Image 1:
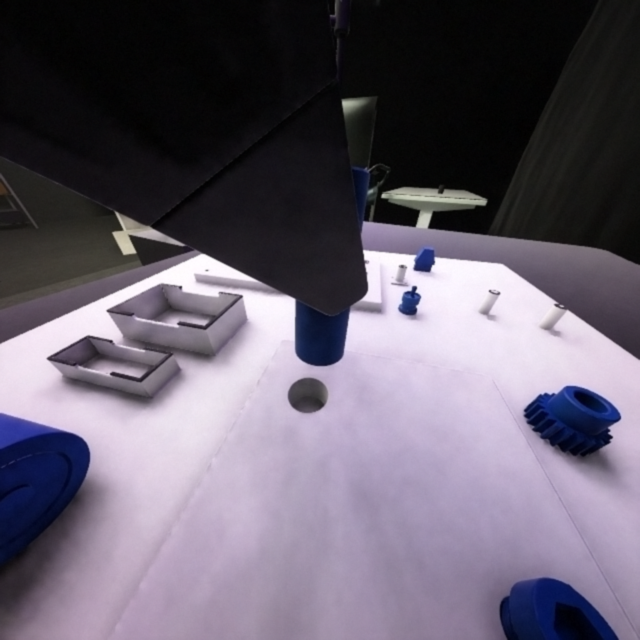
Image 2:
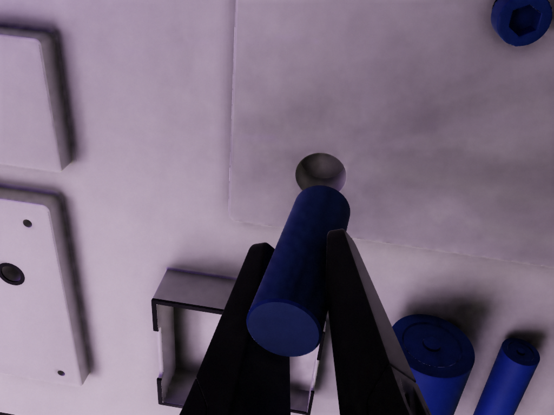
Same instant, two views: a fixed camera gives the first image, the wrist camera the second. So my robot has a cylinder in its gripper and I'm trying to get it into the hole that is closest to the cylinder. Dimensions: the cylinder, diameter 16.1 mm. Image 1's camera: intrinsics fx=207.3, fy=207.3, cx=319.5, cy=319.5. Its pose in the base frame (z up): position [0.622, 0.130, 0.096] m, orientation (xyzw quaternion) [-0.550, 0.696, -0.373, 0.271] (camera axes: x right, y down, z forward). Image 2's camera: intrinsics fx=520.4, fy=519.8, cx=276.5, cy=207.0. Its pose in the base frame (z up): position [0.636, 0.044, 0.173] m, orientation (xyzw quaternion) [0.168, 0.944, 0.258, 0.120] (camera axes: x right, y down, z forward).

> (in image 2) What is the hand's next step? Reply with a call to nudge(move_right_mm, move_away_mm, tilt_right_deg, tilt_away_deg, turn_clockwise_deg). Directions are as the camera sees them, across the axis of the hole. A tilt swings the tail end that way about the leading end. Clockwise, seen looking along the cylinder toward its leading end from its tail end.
nudge(-1.8, 4.3, 6, 0, 0)

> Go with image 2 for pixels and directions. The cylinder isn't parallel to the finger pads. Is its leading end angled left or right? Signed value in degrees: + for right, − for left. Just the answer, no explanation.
-0.1
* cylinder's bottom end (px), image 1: (319, 350)
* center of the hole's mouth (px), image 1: (308, 393)
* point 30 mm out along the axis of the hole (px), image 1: (308, 339)
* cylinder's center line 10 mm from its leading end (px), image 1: (321, 325)
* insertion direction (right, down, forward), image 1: [-0.03, 0.82, 0.58]
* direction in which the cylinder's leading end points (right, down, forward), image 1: [-0.06, 0.87, 0.49]
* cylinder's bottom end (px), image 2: (322, 209)
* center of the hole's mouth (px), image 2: (320, 176)
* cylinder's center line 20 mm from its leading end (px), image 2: (309, 249)
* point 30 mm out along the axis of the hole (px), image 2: (313, 226)
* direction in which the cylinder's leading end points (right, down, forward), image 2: [0.24, -0.51, 0.83]
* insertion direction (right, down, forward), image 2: [0.14, -0.53, 0.84]
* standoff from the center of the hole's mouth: 27.4 mm
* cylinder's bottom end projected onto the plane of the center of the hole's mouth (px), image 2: (327, 165)
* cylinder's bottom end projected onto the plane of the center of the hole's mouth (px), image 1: (317, 399)
